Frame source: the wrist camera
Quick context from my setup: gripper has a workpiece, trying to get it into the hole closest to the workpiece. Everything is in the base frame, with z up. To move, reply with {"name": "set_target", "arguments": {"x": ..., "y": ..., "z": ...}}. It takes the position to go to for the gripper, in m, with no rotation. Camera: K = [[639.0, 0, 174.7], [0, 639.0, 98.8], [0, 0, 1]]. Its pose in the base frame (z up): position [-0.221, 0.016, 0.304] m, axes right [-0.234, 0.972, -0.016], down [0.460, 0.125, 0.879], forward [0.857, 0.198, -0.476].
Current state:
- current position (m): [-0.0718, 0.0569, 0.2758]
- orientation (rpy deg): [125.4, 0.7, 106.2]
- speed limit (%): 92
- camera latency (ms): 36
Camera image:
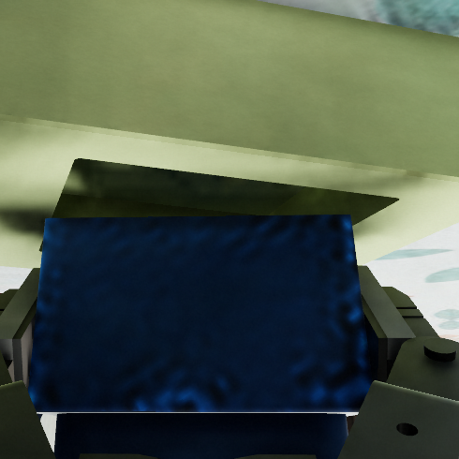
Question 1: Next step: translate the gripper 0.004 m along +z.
{"name": "set_target", "arguments": {"x": -0.0718, "y": 0.0569, "z": 0.2798}}
